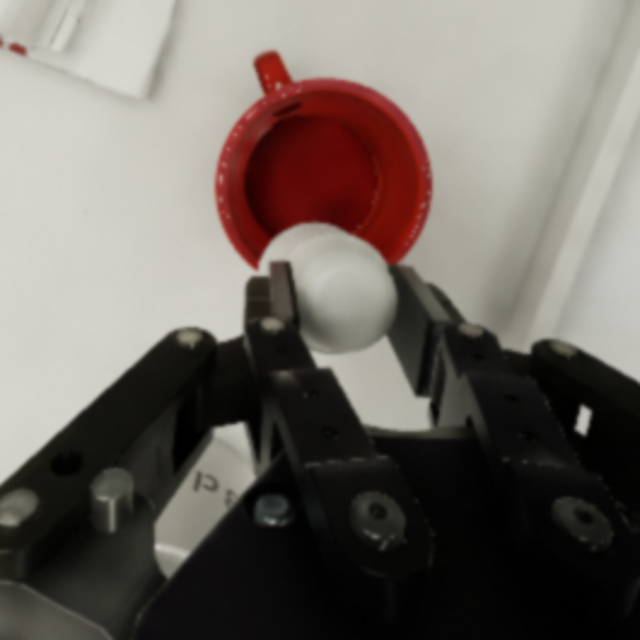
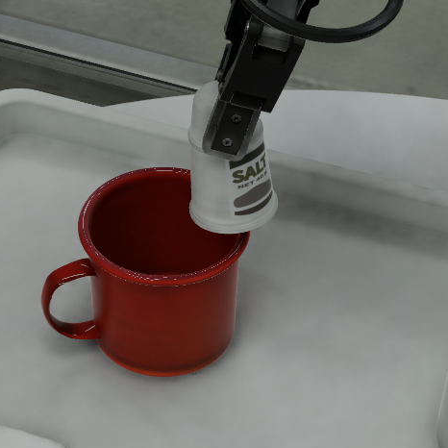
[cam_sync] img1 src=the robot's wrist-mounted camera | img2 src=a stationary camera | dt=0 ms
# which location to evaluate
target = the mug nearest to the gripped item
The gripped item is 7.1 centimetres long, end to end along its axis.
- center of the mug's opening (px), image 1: (323, 188)
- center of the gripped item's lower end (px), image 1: (314, 280)
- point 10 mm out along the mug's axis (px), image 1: (325, 189)
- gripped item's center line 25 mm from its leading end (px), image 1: (324, 286)
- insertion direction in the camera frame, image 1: [0.04, -0.08, 1.00]
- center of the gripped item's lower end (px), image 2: (233, 207)
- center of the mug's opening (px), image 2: (164, 221)
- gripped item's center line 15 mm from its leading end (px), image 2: (231, 183)
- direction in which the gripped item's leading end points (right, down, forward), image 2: [0.14, 0.76, 0.63]
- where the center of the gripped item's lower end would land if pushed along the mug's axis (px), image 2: (232, 229)
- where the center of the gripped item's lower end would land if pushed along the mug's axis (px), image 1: (311, 272)
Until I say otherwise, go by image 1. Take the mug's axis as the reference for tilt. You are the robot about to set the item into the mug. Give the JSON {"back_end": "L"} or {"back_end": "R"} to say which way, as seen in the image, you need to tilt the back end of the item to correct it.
{"back_end": "L"}
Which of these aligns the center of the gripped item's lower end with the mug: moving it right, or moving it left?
right
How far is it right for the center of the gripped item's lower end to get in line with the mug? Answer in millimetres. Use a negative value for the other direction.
5
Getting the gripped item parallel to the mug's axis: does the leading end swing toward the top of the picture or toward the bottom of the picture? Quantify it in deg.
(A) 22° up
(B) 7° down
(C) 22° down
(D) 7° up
D
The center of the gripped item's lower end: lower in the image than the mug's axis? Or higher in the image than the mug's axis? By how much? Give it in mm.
36 mm lower
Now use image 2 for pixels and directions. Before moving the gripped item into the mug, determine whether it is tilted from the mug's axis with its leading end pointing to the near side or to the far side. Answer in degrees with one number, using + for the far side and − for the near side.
-5
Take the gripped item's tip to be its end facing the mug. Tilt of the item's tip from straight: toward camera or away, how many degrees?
Toward, 5°
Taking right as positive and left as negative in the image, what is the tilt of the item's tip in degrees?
7°
